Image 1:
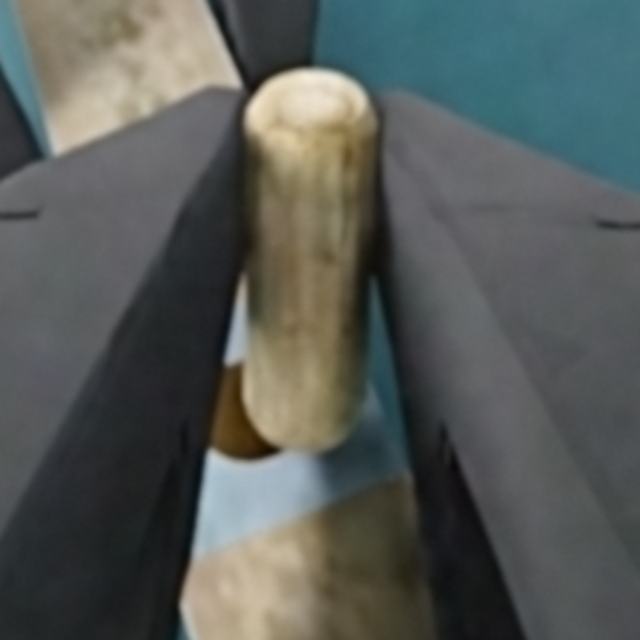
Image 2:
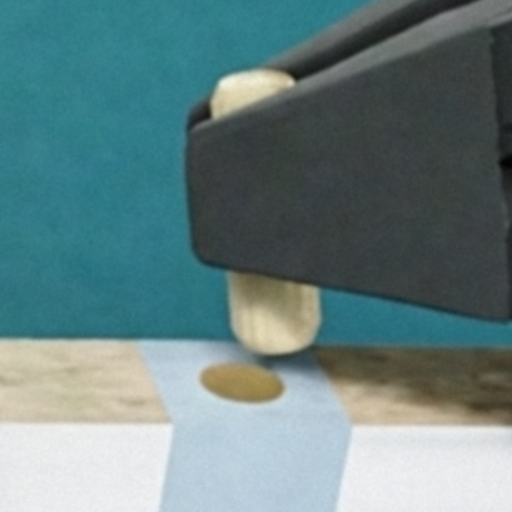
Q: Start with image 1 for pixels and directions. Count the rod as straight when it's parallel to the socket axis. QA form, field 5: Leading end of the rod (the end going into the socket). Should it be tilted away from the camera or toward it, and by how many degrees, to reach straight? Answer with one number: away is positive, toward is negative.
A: 12°
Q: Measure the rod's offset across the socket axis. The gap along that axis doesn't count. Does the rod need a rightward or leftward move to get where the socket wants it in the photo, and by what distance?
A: Leftward, 3 mm
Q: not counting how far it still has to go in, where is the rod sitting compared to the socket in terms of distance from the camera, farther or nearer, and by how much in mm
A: nearer, 3 mm
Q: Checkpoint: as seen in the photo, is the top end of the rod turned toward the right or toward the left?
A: right
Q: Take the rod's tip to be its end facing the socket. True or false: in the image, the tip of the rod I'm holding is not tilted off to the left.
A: False
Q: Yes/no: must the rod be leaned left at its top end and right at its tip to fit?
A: yes
